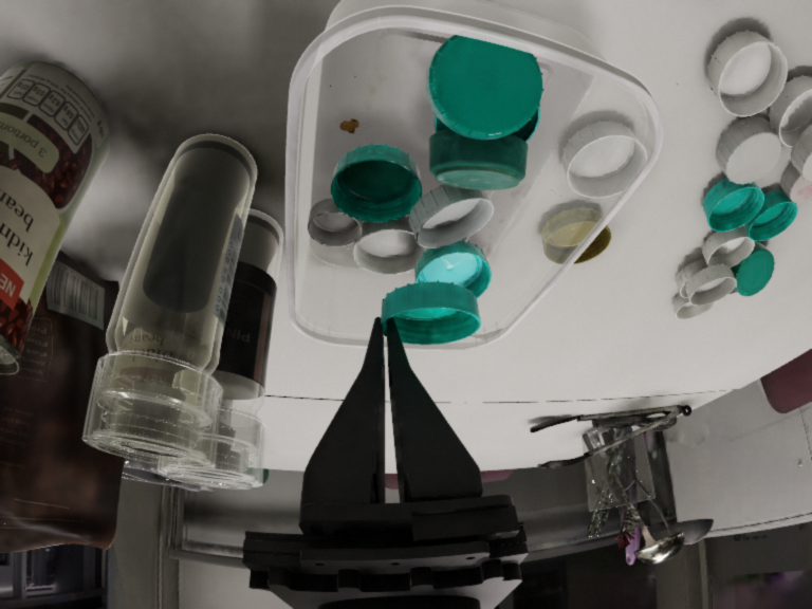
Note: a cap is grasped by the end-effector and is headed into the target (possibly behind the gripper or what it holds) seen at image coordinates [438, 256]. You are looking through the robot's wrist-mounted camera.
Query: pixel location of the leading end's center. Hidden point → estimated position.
[429, 301]
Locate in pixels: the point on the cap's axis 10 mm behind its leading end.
[430, 323]
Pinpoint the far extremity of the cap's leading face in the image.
[431, 319]
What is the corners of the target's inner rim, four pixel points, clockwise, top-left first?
[303, 10], [688, 115], [487, 352], [296, 341]
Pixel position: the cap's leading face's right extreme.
[476, 298]
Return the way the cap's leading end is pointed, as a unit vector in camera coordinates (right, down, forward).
[-0.02, -0.91, 0.41]
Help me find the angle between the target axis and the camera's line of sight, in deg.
54°
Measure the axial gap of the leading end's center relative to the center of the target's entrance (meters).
0.0109 m
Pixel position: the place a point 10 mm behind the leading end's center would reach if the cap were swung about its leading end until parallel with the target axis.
[430, 323]
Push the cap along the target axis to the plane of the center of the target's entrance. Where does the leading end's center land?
[427, 279]
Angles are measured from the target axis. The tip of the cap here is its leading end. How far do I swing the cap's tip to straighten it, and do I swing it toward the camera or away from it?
5°, away from the camera
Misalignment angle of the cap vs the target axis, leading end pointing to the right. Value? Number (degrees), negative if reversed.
1
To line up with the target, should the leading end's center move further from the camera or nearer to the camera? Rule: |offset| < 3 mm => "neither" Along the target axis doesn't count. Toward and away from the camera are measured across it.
nearer
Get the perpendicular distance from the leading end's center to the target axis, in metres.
0.0172 m
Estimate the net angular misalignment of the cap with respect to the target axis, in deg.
5°
